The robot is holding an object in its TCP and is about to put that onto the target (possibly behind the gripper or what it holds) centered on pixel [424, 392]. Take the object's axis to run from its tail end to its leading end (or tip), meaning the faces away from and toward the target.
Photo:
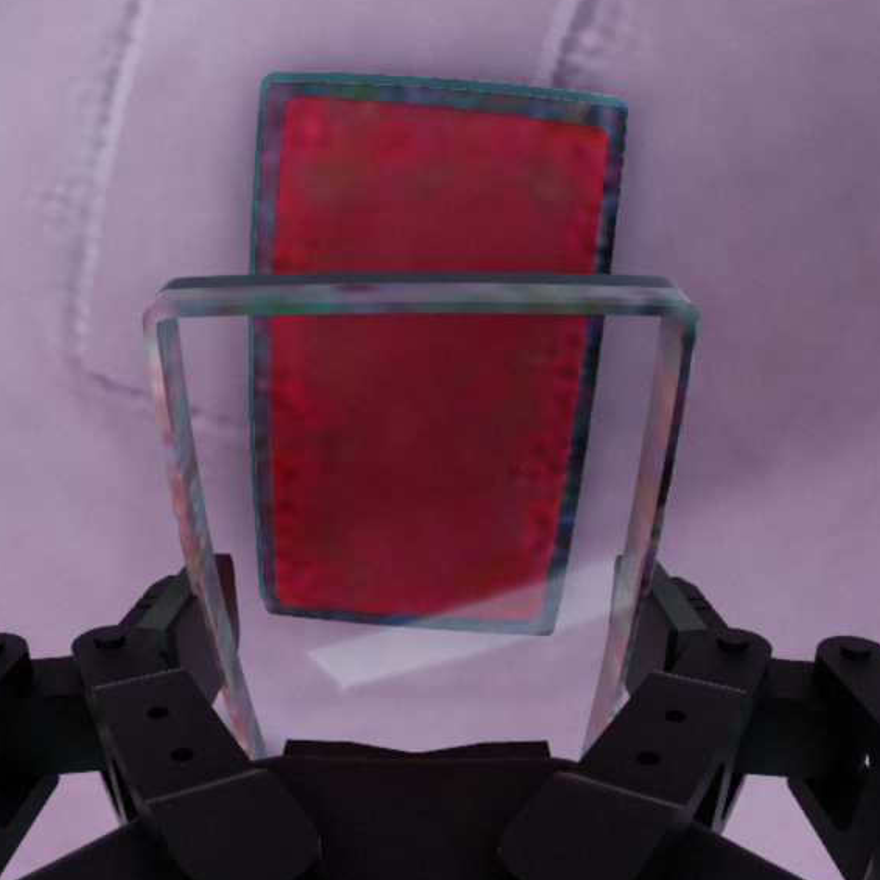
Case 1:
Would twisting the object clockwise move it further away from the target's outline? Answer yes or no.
No

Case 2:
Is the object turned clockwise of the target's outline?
No.

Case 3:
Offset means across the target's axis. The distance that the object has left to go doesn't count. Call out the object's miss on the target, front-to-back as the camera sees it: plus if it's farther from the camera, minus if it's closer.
+30.8 mm

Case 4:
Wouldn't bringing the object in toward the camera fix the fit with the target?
Yes

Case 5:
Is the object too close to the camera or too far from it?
Too far

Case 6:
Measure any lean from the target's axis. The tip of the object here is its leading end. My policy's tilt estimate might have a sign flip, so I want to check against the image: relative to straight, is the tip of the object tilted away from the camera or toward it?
The tip is tilted toward the camera.

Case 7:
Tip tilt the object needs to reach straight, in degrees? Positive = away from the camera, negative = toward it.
+9°

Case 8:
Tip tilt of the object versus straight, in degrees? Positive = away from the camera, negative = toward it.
-9°
